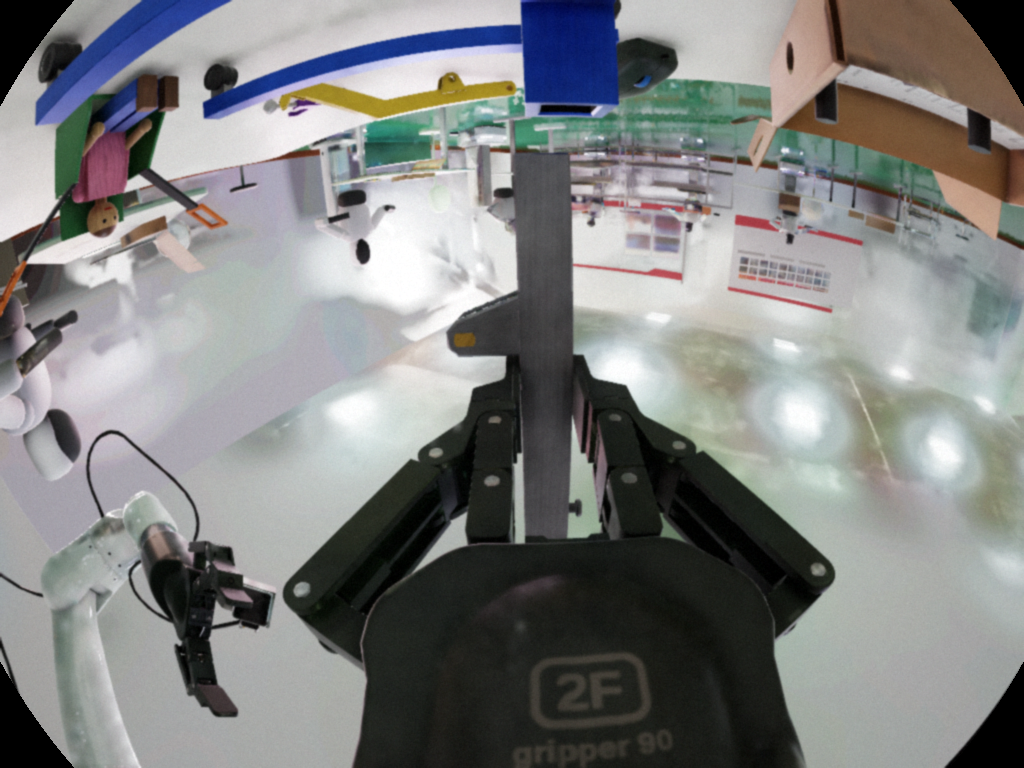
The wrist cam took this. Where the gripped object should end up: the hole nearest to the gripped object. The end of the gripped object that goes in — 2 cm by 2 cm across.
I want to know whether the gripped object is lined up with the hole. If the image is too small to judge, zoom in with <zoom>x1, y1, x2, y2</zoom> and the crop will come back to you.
<zoom>340, 90, 620, 370</zoom>
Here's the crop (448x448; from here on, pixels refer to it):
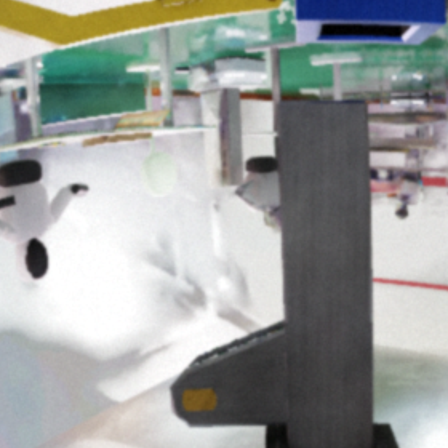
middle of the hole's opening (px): (364, 32)
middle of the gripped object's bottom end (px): (320, 109)
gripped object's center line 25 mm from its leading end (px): (323, 211)
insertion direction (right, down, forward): [-0.04, -0.88, -0.48]
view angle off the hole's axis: 80°
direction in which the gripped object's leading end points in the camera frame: [-0.04, -0.94, -0.34]
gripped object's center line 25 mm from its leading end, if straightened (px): (322, 211)
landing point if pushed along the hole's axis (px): (317, 30)
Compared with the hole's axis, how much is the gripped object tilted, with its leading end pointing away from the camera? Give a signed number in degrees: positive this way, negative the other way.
9
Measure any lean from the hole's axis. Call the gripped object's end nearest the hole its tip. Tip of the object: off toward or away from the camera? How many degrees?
Away, 9°
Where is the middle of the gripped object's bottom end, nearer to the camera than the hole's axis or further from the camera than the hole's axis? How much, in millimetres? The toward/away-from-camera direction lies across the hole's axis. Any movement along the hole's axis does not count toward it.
Unclear from this view: somewhere between 6.0 mm nearer and 4.0 mm further. I'd look again from closer, or from another side.
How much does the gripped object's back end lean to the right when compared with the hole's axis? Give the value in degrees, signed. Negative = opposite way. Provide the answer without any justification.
1
